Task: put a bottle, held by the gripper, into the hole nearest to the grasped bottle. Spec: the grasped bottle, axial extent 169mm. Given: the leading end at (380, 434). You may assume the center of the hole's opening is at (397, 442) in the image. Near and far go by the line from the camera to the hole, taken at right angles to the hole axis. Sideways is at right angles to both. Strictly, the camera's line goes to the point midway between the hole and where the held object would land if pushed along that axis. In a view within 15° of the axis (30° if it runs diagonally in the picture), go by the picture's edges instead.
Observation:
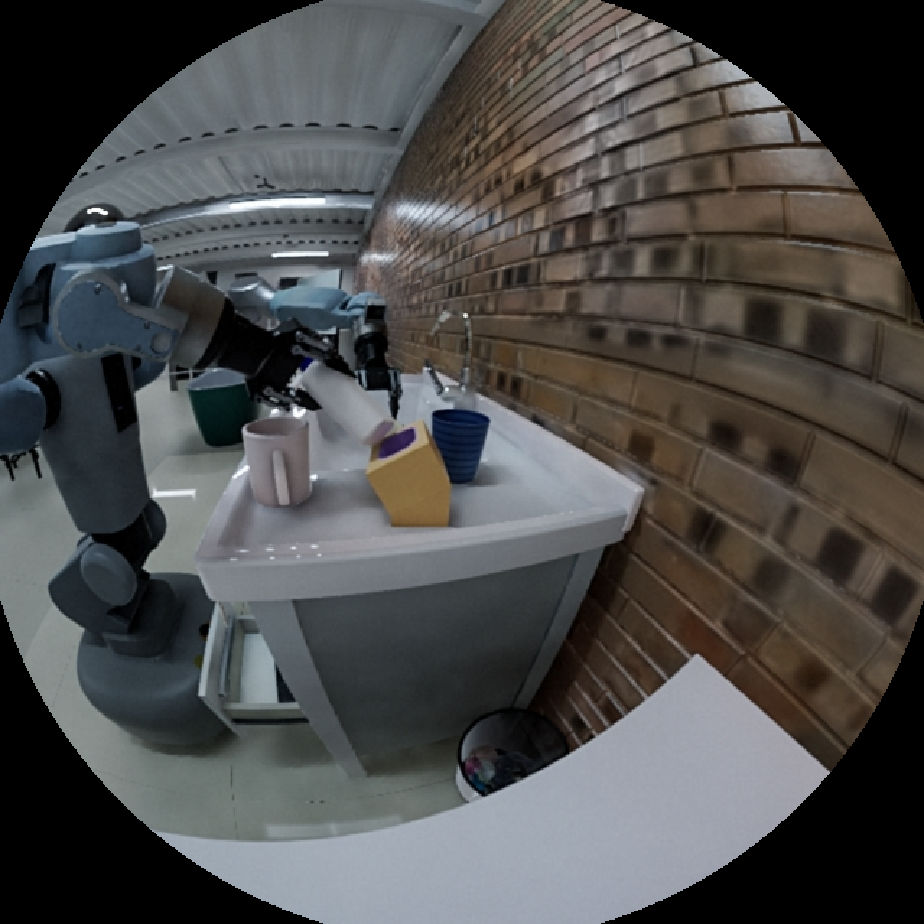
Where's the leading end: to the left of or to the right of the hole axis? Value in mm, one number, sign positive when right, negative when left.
-12.8
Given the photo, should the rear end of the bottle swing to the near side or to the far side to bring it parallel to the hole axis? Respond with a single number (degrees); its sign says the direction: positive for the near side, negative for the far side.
24
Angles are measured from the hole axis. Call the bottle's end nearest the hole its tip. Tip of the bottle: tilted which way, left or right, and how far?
16° to the right
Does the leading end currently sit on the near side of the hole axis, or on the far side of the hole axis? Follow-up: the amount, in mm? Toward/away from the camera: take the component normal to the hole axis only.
Can't tell exactly from this view: somewhere between 8.0 mm to the near side and 19.0 mm to the far side. I'd look again from closer, or from another side.
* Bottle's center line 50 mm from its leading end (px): (351, 405)
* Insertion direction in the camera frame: [0.41, 0.83, 0.39]
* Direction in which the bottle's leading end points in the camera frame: [0.72, 0.69, 0.03]
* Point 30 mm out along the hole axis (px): (385, 419)
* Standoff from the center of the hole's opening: 15.8 mm
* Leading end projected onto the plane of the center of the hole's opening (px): (386, 445)
